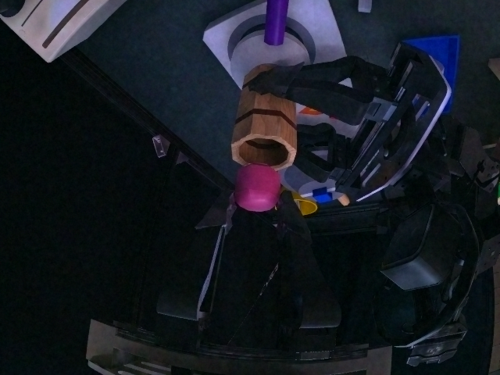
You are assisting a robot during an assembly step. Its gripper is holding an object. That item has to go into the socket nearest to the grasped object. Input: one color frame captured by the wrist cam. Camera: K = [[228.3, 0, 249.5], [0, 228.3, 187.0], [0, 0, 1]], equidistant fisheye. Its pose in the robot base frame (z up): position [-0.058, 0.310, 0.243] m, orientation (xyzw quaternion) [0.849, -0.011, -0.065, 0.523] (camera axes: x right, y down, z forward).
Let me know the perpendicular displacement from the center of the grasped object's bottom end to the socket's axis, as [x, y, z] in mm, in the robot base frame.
[2.1, 2.2, 0.0]
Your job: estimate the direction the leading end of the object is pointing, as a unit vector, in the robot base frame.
[0.00, 0.02, -1.00]
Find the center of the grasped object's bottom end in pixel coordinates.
(258, 170)
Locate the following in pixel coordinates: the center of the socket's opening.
(263, 155)
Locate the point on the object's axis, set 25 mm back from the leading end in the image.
(255, 206)
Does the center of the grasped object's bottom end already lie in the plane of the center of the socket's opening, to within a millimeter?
no
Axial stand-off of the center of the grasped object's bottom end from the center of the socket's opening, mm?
10 mm
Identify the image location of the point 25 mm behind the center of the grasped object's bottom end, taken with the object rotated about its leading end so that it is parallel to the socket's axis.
(255, 205)
